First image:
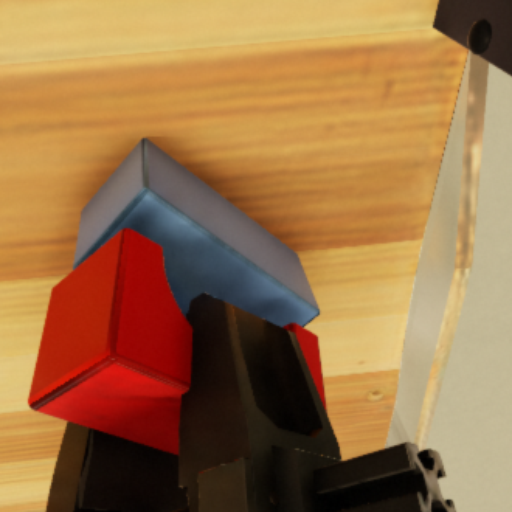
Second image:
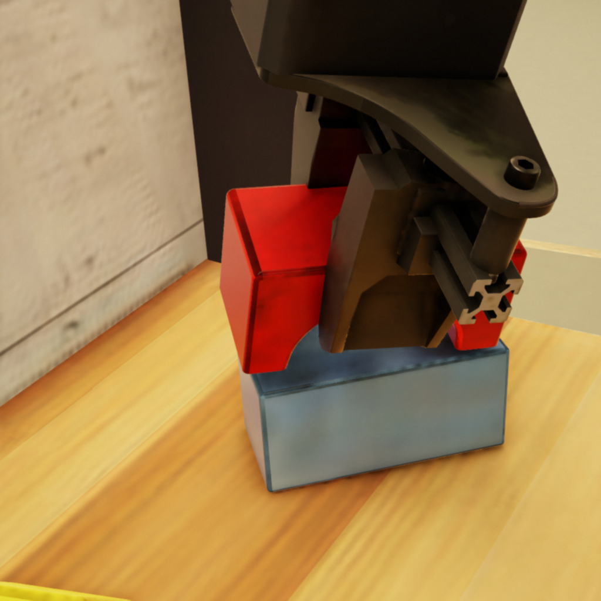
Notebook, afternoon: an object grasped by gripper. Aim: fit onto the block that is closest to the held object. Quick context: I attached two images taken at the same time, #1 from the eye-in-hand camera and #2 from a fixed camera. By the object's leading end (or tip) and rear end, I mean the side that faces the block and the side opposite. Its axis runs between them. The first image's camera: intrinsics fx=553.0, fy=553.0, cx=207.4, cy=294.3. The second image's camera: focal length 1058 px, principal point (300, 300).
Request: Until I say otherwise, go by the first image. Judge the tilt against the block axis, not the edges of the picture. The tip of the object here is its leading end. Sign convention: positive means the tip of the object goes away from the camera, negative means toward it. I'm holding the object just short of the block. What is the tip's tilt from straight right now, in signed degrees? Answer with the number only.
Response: -15

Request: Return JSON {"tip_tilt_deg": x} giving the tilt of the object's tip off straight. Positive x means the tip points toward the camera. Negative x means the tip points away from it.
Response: {"tip_tilt_deg": 15}

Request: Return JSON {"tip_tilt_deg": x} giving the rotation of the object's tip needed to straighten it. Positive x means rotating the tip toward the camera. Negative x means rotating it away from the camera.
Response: {"tip_tilt_deg": -15}

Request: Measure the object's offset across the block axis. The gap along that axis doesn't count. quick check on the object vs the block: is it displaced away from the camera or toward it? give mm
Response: toward the camera, 1.3 mm

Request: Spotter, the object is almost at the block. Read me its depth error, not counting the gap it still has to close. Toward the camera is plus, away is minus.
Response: +1.3 mm

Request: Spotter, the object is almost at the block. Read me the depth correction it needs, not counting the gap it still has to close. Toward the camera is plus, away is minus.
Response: -1.3 mm

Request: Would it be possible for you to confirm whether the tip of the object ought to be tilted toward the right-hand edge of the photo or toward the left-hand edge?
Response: It ought to be tilted toward the left-hand edge.

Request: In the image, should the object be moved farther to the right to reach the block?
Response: Yes
